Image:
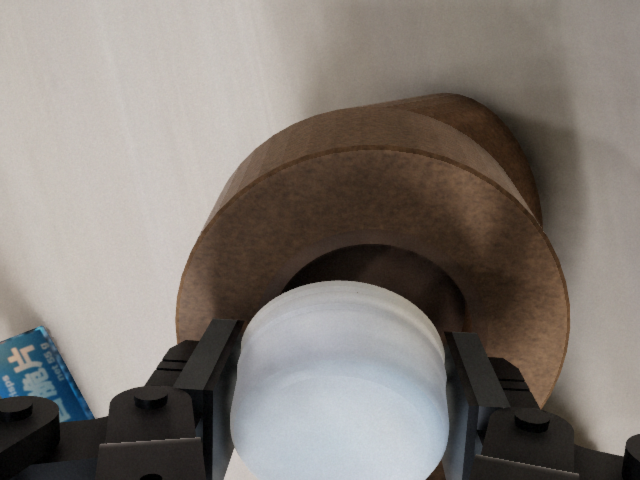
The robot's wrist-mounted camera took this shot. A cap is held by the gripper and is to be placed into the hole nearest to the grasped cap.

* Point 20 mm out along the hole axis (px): (373,388)
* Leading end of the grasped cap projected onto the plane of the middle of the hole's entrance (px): (342,334)
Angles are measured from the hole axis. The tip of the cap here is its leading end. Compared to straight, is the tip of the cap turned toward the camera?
Yes
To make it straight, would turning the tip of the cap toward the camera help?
No
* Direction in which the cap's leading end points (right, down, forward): [0.05, -0.54, 0.84]
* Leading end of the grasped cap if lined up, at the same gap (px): (371,366)
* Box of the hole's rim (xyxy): [270, 243, 472, 421]
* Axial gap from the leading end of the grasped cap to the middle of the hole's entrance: 12.0 mm
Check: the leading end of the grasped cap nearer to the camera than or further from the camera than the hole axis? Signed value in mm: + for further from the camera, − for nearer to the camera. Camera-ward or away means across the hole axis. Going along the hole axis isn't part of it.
-0.8
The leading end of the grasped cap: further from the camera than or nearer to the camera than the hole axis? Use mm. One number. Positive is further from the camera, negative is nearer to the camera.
-0.8
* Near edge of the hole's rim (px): (370,243)
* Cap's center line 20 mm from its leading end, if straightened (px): (340,422)
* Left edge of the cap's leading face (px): (239,362)
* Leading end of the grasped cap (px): (341,363)
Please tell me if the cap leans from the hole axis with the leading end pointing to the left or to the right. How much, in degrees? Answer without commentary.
Right, 1°
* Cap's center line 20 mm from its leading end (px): (338,438)
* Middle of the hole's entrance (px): (370,337)
